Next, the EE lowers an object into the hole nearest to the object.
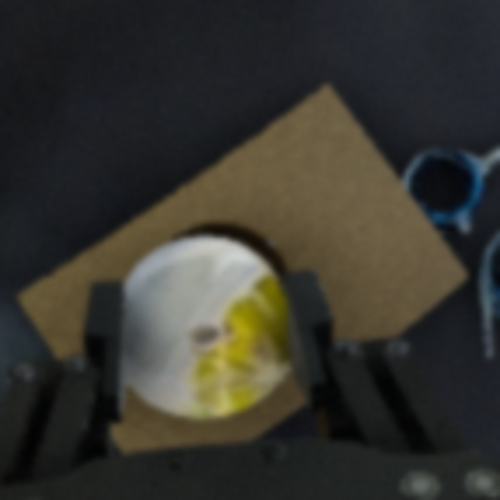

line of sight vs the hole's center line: 4°
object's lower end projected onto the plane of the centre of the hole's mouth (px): (199, 310)
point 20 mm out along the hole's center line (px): (223, 300)
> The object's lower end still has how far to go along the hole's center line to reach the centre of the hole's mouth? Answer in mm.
Can't tell exactly when looking along the axis: probably 16 to 40 mm. A look from the side would settle it.
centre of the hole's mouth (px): (219, 297)
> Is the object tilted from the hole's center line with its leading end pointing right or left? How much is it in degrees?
left, 2°
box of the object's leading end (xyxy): [117, 235, 284, 389]
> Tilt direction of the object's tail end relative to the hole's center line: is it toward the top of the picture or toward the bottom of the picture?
down
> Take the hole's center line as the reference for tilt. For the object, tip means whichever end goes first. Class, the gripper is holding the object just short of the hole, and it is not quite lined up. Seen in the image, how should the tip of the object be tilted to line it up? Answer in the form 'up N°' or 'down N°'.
down 15°
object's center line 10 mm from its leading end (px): (204, 328)
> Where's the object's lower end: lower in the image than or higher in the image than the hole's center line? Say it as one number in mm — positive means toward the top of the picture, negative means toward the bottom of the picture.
-3.5
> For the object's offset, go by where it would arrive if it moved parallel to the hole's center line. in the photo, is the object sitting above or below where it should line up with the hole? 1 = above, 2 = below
2
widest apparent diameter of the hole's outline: 157 px
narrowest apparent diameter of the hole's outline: 150 px
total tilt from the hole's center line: 15°
